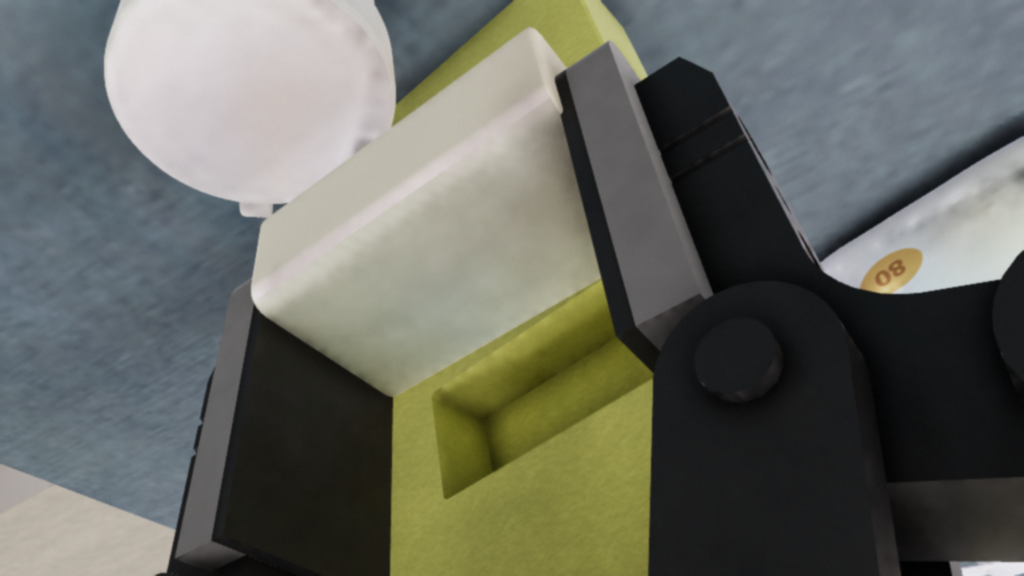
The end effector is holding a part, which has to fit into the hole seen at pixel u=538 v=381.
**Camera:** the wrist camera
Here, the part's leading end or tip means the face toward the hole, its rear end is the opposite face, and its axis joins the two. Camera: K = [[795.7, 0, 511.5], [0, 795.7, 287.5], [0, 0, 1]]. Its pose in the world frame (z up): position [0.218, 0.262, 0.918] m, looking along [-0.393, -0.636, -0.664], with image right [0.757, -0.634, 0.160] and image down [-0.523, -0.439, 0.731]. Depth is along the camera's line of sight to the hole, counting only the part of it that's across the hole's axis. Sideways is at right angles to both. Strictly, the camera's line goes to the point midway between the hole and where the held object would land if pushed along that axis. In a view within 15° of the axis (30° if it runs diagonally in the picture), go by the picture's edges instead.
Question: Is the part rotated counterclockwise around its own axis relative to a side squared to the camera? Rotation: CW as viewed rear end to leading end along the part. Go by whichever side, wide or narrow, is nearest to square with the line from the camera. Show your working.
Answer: Across its leading end, its midline runs from [397, 357] to [656, 202]
Square to the camera, that would run from [410, 403] to [626, 167]
So it's rolled about 26° clockwise
=> No
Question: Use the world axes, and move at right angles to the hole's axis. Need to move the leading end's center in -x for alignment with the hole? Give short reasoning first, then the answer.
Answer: Move down in the image ≈ 10.0 mm, along [-0.83, 0.00, 0.56]
Move away from the camera ≈ 16.9 mm, along [-0.56, 0.00, -0.83]
x: 10.0 × -0.83 + 16.9 × -0.56 = -17.8 mm
=> Yes
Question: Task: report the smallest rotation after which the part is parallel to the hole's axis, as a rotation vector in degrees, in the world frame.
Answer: [4, 0, 5]
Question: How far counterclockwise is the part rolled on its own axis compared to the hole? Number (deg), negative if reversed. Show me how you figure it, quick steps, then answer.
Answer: Across its leading end, its midline runs from [397, 357] to [656, 202]
Matched to the hole, that would run from [397, 359] to [656, 201]
So it's rolled about 1° clockwise
=> -1
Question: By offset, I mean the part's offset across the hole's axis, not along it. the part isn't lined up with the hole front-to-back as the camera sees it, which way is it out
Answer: forward, toward the camera
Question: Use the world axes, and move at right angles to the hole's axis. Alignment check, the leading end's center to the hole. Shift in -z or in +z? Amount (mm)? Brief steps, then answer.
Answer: Move down in the image ≈ 10.0 mm, along [-0.83, 0.00, 0.56]
Move away from the camera ≈ 16.9 mm, along [-0.56, 0.00, -0.83]
z: 10.0 × 0.56 + 16.9 × -0.83 = -8.4 mm
=> -z, 8.4 mm
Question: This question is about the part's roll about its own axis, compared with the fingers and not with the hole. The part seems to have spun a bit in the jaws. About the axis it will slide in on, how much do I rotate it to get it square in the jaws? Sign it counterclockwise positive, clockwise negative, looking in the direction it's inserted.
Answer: -2°
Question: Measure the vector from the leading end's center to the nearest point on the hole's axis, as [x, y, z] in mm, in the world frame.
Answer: [-17.8, 0.0, -8.5]
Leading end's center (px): [518, 285]
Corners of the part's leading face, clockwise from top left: [396, 316], [641, 164], [673, 246], [398, 403]
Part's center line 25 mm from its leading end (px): [384, 163]
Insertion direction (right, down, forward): [0.63, 0.44, 0.64]
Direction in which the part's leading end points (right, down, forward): [0.58, 0.53, 0.62]
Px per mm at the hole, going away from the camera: 4.2
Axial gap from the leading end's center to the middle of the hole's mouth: 29.0 mm
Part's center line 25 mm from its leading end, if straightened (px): [372, 183]
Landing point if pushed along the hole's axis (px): [638, 370]
